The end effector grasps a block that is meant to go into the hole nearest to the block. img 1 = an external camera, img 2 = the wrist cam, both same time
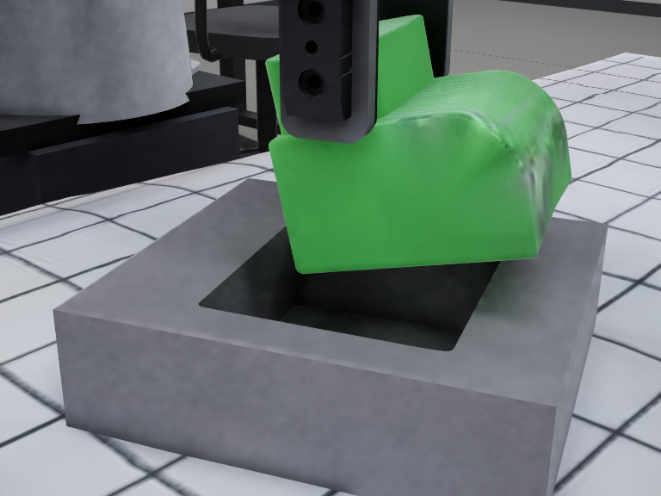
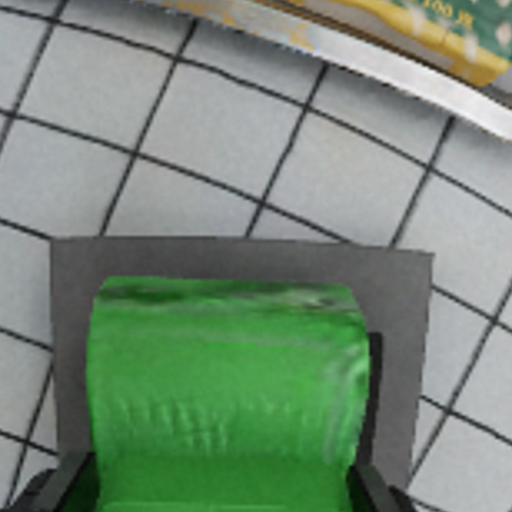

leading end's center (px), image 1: (441, 225)
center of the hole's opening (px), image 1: (360, 274)
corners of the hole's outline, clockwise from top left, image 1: (191, 306), (295, 217), (507, 247), (451, 353)
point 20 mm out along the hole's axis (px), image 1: (362, 205)
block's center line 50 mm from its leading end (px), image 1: (408, 45)
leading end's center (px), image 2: (222, 383)
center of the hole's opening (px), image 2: (266, 433)
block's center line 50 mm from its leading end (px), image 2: (218, 487)
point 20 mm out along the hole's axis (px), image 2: (270, 455)
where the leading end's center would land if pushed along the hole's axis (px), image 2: (222, 374)
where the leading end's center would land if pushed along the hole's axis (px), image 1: (438, 265)

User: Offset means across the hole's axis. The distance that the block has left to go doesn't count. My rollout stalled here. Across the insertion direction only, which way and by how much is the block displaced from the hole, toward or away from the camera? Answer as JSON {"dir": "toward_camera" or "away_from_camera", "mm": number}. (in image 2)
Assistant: {"dir": "toward_camera", "mm": 20.0}

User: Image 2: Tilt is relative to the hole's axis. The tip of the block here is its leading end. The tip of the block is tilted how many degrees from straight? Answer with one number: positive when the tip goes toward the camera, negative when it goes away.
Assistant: +13°

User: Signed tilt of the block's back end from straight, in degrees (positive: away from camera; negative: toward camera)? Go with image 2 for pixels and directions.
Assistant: +13°

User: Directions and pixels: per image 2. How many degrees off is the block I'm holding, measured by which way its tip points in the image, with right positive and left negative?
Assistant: 2°

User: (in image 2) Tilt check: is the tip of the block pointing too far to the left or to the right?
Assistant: right

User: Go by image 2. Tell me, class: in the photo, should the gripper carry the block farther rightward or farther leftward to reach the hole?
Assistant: It should carry it farther rightward.
